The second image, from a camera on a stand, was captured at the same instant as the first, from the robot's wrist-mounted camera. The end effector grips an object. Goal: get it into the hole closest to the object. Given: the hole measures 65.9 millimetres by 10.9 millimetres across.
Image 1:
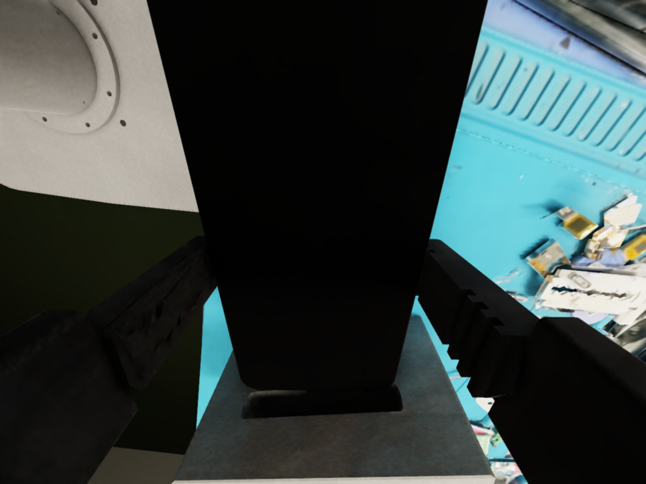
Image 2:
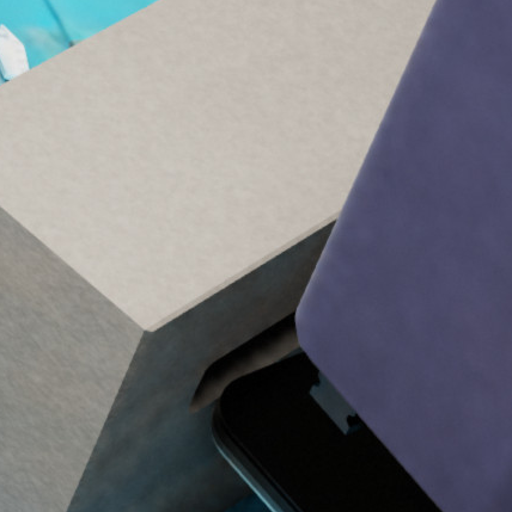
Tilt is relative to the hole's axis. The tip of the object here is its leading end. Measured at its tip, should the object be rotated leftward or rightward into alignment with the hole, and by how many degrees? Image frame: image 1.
Rightward, 9.6°
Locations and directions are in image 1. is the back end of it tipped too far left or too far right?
right
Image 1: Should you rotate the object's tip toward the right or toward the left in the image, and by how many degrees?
Toward the right, 9.6°
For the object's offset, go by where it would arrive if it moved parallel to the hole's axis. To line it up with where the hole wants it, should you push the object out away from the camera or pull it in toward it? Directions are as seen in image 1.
Pull in
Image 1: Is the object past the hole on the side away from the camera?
Yes
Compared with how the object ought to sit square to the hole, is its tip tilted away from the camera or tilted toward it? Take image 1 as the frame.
Away from the camera
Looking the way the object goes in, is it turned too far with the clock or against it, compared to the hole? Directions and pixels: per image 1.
Against it
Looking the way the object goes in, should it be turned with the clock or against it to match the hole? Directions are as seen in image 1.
With it
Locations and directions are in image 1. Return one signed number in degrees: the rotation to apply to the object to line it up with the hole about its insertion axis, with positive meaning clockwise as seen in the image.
2.2
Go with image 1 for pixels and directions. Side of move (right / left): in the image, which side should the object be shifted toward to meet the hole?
Left
